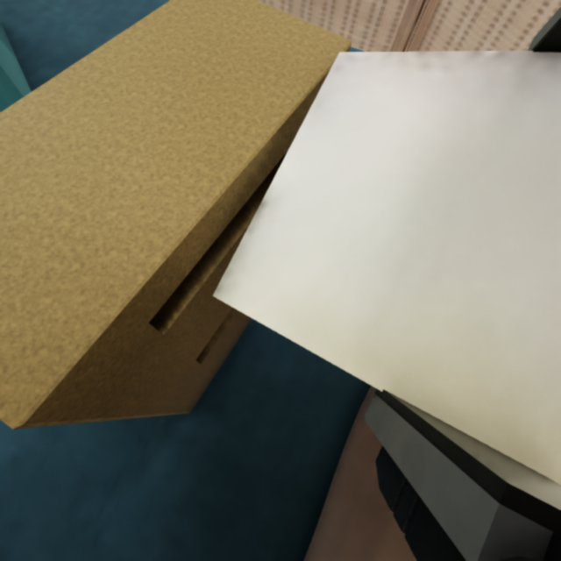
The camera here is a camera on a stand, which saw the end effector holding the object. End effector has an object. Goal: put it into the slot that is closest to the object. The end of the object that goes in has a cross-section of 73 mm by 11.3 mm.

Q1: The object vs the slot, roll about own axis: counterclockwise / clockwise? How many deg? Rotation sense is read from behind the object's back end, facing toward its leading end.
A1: counterclockwise, 18°
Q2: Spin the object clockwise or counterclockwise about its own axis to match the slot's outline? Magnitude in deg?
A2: clockwise, 18°
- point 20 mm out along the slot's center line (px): [300, 255]
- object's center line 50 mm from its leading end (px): [502, 234]
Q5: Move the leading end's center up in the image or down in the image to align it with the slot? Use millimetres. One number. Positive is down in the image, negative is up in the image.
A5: +16.0
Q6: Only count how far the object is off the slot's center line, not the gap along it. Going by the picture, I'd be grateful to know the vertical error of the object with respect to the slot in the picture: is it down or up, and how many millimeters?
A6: Up, 16.0 mm
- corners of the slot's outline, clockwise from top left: [304, 129], [299, 159], [163, 335], [148, 323]
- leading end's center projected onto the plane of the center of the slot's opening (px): [262, 168]
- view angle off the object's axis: 59°
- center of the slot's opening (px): [240, 222]
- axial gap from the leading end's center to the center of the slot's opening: 7.3 mm
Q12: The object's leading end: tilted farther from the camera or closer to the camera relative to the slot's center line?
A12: farther
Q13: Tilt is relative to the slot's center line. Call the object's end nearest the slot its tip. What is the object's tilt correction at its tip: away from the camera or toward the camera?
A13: The tip needs 17° toward the camera.
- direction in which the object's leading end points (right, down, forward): [-0.82, -0.36, 0.45]
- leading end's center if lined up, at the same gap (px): [262, 234]
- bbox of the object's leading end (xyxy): [211, 51, 346, 305]
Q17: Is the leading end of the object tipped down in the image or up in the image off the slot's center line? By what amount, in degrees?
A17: down, 9°
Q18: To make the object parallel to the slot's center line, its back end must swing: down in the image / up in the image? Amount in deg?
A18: down, 9°
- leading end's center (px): [286, 180]
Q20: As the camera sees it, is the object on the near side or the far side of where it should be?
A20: the near side
